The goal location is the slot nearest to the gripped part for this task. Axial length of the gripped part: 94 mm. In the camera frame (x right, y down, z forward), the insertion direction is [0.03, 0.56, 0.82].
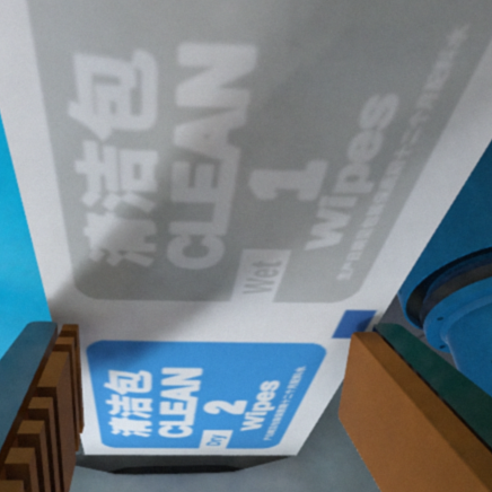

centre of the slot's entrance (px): [174, 458]
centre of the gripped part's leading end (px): [191, 454]
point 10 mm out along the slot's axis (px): [173, 441]
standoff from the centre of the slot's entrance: 2.5 mm
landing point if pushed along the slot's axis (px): [191, 458]
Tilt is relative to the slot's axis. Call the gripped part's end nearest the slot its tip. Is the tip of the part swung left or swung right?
It's swung left.
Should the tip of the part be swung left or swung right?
It should be swung right.
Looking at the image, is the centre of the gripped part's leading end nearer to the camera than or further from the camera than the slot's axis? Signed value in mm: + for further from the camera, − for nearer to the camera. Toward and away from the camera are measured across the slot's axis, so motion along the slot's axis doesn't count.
-0.1
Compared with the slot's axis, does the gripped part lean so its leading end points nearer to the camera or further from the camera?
nearer
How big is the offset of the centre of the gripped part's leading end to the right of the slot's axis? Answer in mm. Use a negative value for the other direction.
+3.7
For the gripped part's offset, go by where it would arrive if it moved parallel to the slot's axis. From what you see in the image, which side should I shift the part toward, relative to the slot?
The left
